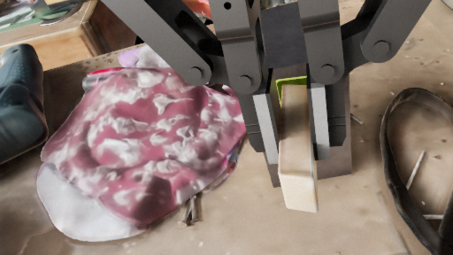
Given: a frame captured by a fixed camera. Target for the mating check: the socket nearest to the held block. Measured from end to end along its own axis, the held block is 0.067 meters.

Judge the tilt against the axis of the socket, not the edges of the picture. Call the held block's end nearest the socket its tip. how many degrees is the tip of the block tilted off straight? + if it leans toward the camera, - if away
-10.2°

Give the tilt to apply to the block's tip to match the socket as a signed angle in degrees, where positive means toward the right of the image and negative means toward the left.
-8.4°

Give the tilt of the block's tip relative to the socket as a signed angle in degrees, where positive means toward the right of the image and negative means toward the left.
+8.4°

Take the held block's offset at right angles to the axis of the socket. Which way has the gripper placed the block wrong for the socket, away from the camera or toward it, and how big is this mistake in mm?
Toward the camera, 2 mm.

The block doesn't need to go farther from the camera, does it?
Yes, it does.

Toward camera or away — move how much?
2 mm away from the camera.
